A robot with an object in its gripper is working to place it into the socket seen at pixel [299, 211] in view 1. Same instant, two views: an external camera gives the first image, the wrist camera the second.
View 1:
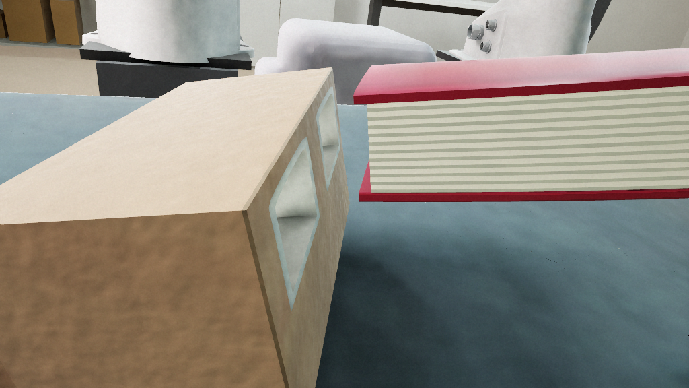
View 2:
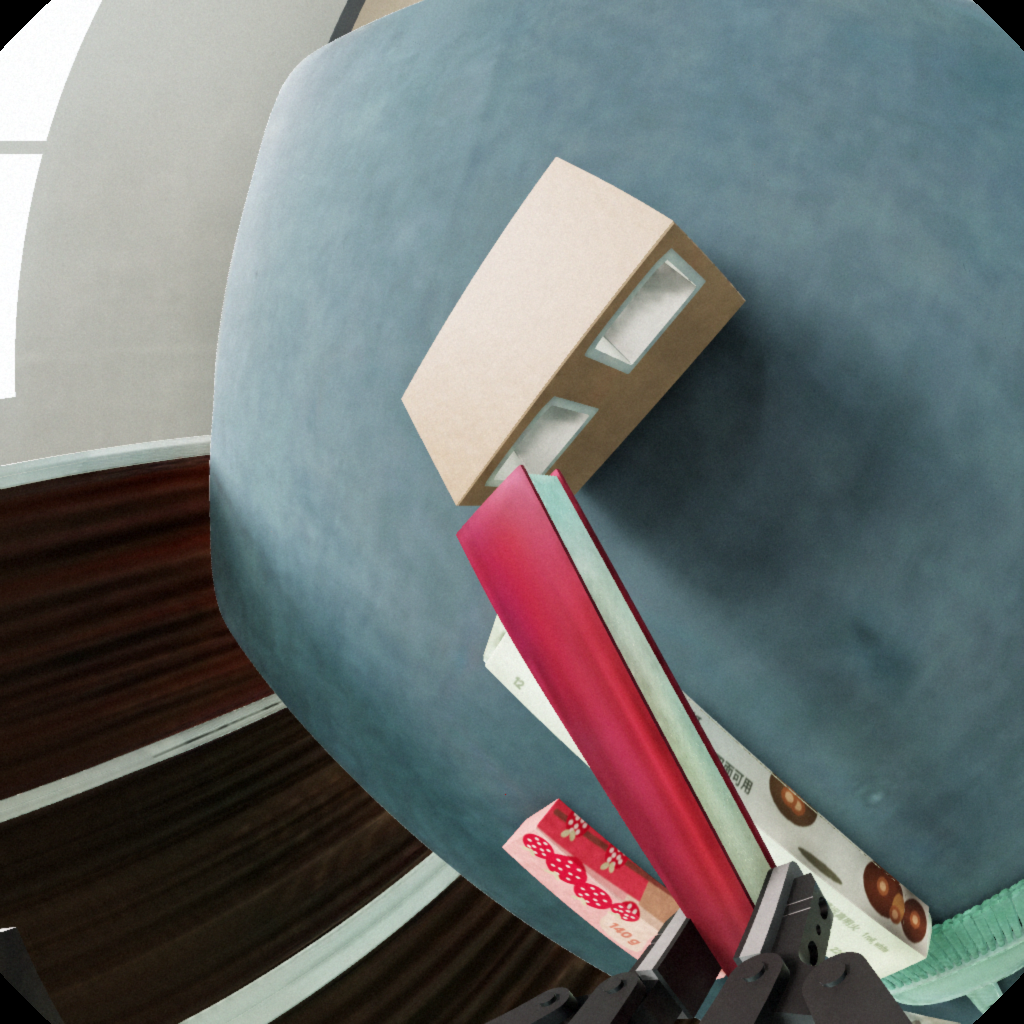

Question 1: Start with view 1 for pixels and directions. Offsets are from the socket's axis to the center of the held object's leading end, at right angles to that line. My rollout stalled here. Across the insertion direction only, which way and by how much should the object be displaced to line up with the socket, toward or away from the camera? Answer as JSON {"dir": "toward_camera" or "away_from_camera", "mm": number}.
{"dir": "away_from_camera", "mm": 16.2}
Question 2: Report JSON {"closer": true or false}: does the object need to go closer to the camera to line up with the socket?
{"closer": false}
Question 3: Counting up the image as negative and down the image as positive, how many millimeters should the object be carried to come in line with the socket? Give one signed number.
+17.7 mm
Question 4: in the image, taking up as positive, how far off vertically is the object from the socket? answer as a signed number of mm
+17.7 mm
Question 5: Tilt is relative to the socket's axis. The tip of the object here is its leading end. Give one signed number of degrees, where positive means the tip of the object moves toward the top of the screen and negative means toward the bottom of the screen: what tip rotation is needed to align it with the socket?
-3
